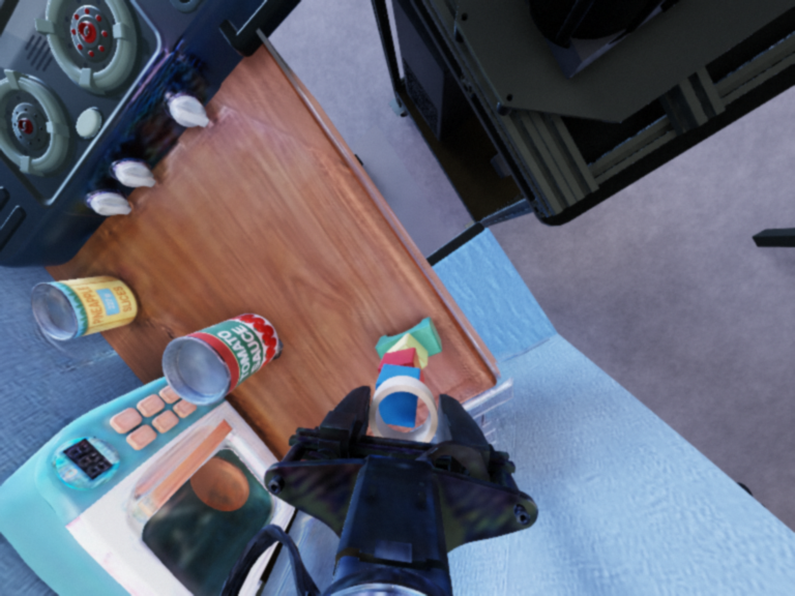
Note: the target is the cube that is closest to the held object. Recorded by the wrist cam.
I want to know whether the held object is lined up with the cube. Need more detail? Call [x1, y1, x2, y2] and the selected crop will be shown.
[340, 340, 470, 470]
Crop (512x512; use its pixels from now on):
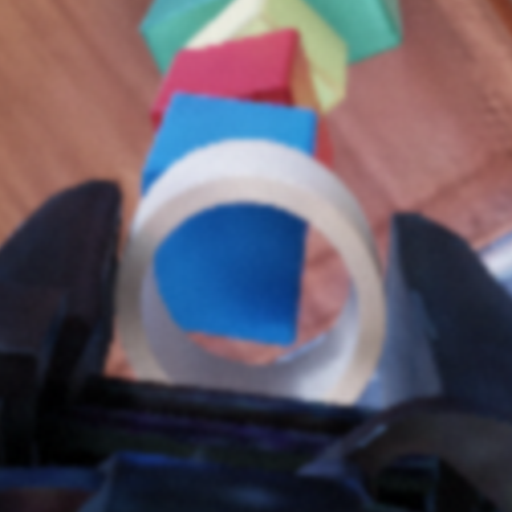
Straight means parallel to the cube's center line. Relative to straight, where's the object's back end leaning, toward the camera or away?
It's leaning toward the camera.
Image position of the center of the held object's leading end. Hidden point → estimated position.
(252, 263)
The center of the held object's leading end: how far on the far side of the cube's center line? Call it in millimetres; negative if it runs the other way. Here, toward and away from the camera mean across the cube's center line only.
-5.8
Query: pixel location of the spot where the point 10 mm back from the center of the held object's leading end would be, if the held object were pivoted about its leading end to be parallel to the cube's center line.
(245, 304)
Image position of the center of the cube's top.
(218, 261)
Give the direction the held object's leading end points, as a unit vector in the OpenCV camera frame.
[0.05, -0.04, 1.00]
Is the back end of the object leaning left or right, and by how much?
Right, 3°
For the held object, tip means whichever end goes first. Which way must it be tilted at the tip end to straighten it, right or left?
right
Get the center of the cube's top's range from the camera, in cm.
18.7 cm
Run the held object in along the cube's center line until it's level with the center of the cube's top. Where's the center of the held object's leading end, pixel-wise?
(256, 239)
